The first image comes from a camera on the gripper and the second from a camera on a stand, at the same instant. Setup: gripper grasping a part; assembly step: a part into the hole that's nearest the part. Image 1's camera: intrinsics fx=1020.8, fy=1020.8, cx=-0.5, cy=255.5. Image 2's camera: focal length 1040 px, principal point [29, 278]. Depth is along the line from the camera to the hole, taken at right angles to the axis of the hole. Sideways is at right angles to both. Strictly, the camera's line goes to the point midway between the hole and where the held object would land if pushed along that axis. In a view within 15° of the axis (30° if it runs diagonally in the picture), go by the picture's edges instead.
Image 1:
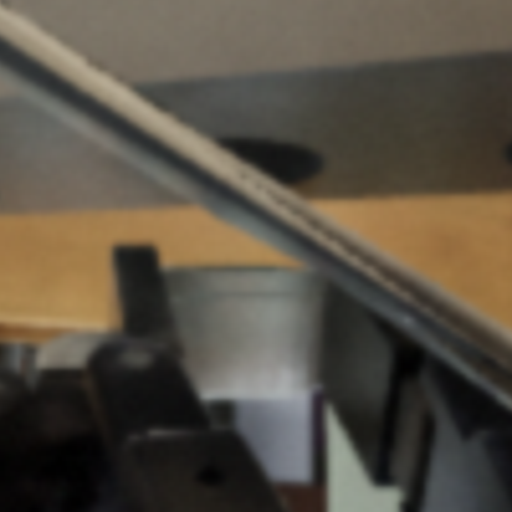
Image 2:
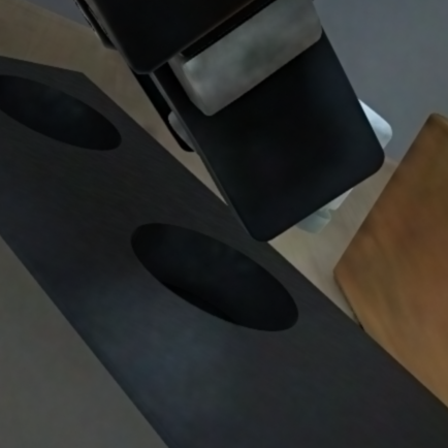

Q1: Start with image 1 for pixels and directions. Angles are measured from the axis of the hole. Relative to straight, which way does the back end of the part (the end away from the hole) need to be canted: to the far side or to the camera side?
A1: Camera side

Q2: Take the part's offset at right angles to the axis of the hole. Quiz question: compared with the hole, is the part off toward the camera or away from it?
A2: Toward it

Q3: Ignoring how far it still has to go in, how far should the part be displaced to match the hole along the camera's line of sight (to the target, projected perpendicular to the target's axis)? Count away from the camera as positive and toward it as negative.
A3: +5.0 mm

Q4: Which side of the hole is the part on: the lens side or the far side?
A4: the lens side
